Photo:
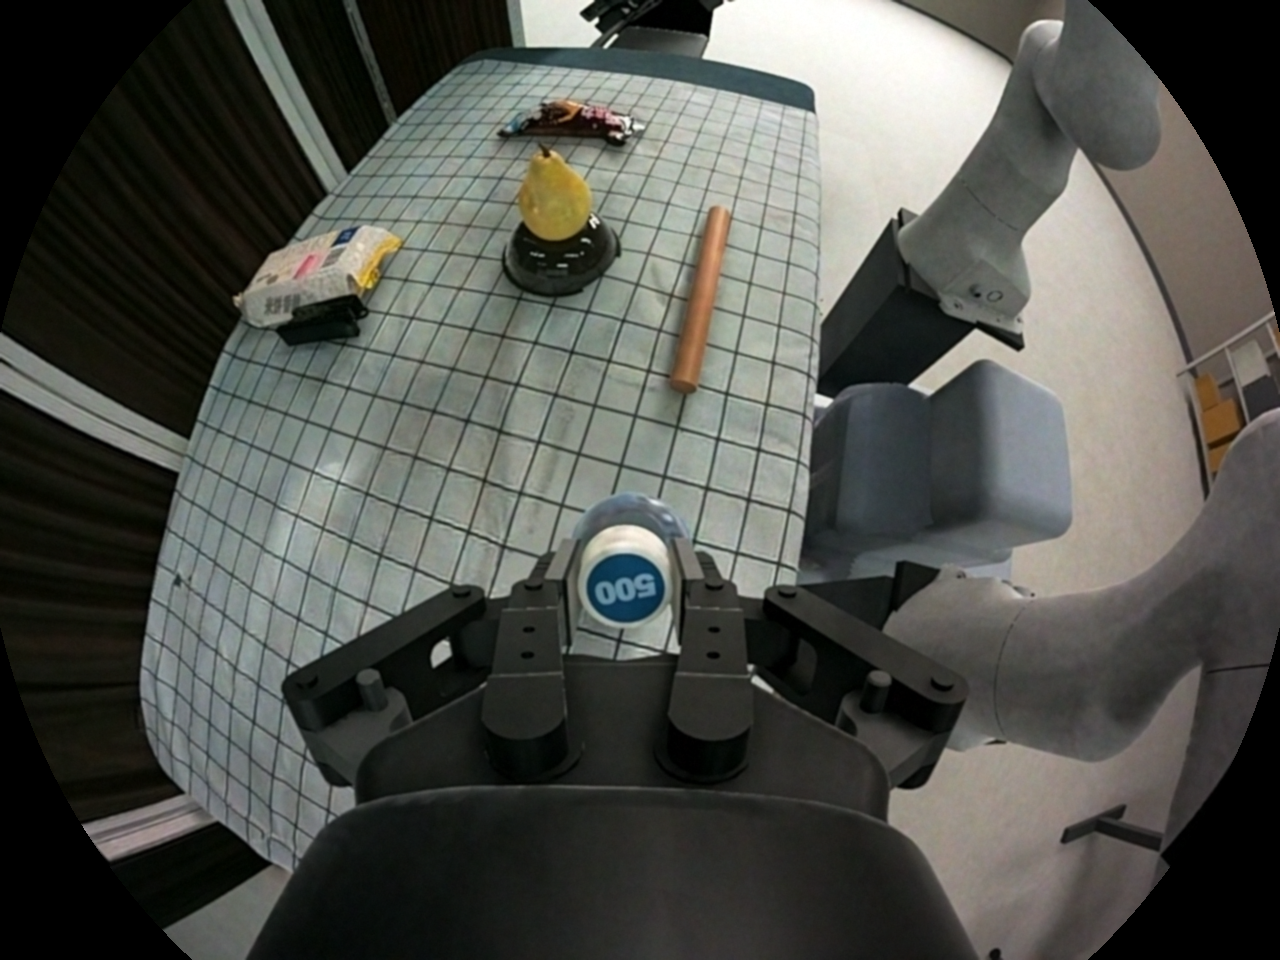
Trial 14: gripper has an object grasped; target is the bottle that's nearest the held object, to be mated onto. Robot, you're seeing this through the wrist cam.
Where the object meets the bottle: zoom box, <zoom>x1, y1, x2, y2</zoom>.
<zoom>560, 470, 760, 670</zoom>
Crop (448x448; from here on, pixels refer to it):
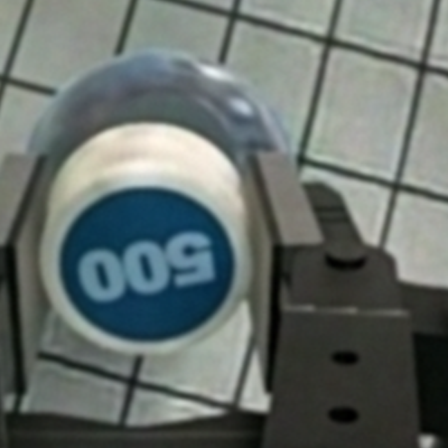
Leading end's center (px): (147, 218)
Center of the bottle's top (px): (163, 162)
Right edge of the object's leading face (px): (248, 219)
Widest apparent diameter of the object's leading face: 200 px
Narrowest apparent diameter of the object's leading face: 181 px
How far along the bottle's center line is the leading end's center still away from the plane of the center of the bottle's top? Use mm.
Can't tell exactly when looking along the axis: roughly 10 to 29 mm. A look from the side would help.
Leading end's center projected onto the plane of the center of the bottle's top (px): (147, 224)
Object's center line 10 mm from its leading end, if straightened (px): (148, 214)
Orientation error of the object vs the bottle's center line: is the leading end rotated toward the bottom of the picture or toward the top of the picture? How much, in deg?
27 degrees up
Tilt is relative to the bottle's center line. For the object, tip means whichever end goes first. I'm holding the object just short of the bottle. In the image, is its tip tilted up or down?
Up
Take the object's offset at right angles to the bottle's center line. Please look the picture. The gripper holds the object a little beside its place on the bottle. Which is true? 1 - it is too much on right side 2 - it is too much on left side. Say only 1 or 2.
2
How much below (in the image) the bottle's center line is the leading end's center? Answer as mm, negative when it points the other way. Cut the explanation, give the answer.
10.9
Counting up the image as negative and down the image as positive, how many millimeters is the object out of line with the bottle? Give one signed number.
+10.9 mm
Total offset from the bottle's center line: 11.3 mm
